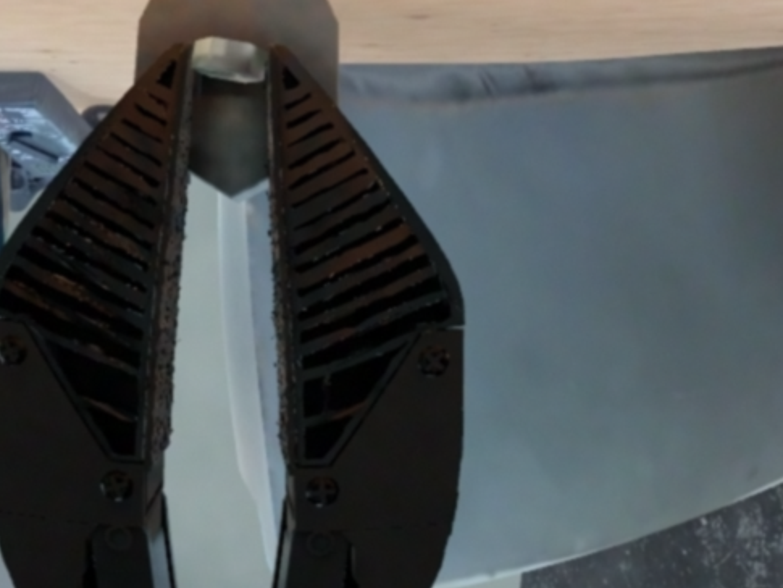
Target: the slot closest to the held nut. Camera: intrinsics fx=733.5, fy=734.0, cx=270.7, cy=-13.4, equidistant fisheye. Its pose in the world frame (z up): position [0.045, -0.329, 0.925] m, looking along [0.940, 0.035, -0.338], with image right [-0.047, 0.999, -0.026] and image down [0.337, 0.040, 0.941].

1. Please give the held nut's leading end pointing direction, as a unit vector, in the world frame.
[1.00, 0.01, -0.05]
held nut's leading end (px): (230, 66)

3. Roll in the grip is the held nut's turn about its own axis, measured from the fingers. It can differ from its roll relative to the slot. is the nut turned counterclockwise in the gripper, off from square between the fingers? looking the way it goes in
no

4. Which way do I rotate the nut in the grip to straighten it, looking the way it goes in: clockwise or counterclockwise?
counterclockwise
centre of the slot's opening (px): (235, 78)

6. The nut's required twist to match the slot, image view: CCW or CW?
CCW

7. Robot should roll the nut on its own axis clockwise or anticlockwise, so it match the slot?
anticlockwise
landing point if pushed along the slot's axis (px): (233, 77)
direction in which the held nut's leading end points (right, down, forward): [-0.03, 0.29, 0.96]
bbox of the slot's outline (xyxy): [196, 60, 274, 96]

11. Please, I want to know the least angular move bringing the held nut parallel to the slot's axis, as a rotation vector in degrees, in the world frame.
[0, -3, 4]
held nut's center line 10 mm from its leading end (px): (228, 55)
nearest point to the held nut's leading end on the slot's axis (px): (231, 68)

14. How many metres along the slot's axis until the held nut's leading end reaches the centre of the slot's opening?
Can't tell exactly when looking along the axis: roughly 0.0050 to 0.0200 m. A look from the side would settle it.

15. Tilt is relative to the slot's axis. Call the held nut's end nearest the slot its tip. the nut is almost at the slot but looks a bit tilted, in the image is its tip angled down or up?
its tip is angled up.

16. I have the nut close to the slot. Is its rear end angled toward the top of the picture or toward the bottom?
Bottom
